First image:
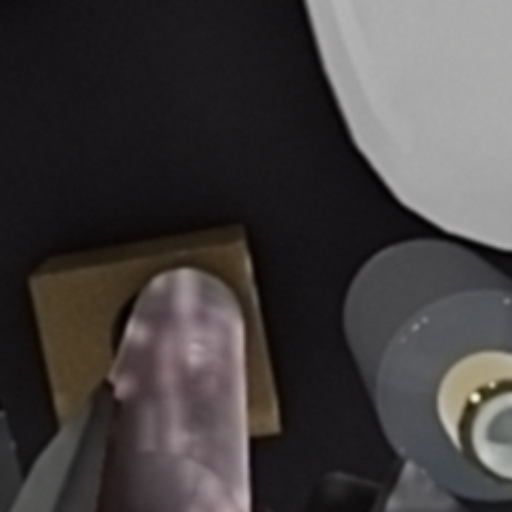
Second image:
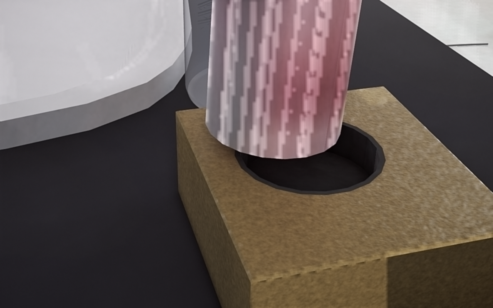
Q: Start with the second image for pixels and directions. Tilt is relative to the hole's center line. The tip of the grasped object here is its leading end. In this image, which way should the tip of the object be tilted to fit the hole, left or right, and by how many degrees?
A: Right, 3 degrees

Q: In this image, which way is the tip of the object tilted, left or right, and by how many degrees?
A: Left, 3 degrees

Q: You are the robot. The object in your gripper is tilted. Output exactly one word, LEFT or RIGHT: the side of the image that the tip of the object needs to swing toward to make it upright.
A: RIGHT

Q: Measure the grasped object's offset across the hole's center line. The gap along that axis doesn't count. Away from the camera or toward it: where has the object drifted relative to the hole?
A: Away from it

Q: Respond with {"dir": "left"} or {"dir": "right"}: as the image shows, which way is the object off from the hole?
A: {"dir": "left"}

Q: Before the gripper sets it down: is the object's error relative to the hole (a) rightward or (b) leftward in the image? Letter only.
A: b
